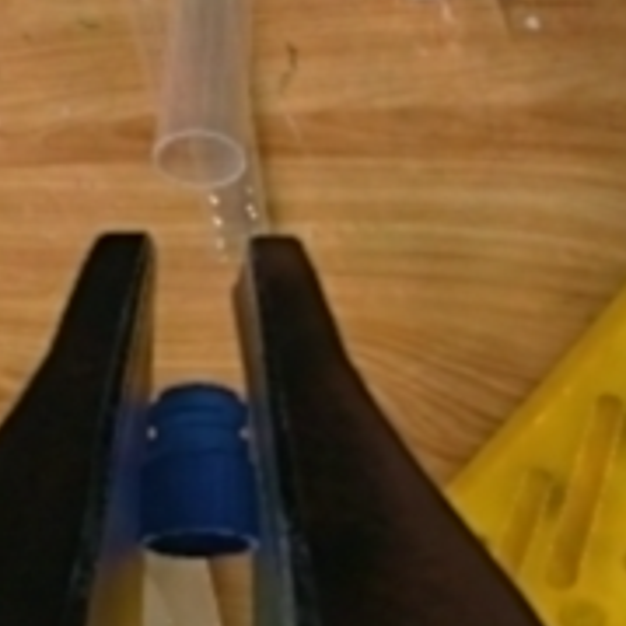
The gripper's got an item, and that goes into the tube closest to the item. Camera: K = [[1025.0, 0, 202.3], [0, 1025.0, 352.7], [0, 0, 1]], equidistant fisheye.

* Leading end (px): x=198, y=397
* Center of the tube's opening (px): x=199, y=160
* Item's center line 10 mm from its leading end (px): x=198, y=484
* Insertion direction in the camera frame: [0.06, -0.90, 0.43]
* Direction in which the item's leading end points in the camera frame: [-0.01, -0.91, 0.42]
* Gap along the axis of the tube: 35.2 mm
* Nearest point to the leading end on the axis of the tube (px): x=180, y=411
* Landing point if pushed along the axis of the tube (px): x=215, y=141
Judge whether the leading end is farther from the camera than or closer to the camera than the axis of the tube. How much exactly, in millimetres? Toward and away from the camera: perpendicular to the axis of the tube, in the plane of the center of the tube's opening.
4.5 mm closer
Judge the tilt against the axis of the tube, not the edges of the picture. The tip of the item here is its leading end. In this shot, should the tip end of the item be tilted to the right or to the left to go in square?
It should be tilted to the right.
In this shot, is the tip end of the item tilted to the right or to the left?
It's tilted to the left.
